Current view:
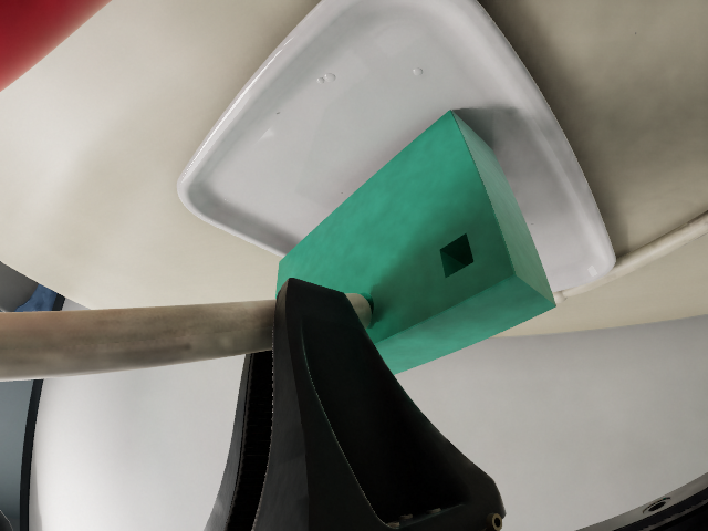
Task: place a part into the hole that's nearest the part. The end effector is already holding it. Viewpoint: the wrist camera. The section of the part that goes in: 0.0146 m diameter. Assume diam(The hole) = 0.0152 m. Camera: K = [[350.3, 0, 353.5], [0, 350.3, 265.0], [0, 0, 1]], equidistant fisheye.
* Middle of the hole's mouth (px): (360, 311)
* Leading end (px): (359, 312)
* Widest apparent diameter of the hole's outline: 40 px
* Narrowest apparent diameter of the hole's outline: 24 px
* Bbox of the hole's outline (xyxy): [347, 292, 373, 331]
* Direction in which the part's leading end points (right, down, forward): [0.68, 0.00, 0.73]
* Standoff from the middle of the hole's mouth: 2.5 mm
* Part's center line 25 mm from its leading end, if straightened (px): (300, 291)
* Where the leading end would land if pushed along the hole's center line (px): (364, 314)
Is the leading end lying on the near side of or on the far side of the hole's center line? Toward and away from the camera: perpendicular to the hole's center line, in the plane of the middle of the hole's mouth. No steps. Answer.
Near side
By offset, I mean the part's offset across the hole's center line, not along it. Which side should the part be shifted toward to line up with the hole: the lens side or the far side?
the far side
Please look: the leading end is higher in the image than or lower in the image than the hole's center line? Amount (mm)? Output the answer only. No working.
0.4 mm lower
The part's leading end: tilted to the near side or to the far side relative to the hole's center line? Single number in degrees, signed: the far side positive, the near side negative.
15
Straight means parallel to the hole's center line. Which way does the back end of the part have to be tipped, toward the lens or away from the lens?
Away from the lens
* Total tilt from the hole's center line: 23°
